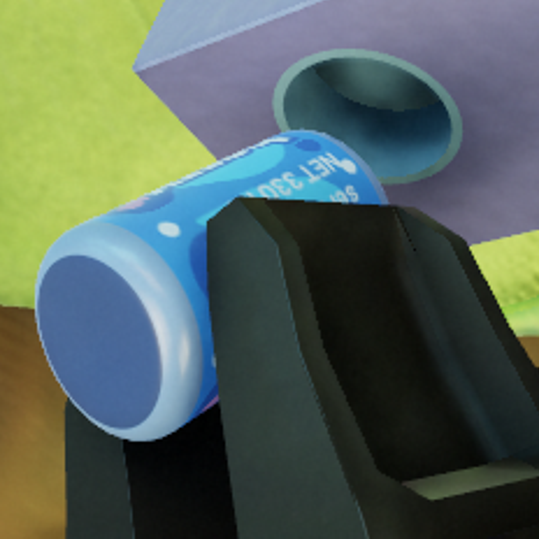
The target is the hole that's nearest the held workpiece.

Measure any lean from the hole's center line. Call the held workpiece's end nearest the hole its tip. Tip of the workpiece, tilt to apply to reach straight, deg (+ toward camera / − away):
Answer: 20°
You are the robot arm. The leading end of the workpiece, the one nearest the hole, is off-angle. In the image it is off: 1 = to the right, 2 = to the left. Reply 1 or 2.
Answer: 1
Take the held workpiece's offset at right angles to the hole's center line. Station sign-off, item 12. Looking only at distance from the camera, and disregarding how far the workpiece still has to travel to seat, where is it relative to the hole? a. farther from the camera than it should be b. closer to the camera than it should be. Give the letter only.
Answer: b
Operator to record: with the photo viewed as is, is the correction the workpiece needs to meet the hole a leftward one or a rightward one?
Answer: Rightward
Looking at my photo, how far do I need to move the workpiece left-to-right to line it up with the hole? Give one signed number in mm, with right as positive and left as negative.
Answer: +1 mm
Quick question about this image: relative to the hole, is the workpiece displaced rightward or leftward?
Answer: It's displaced leftward.
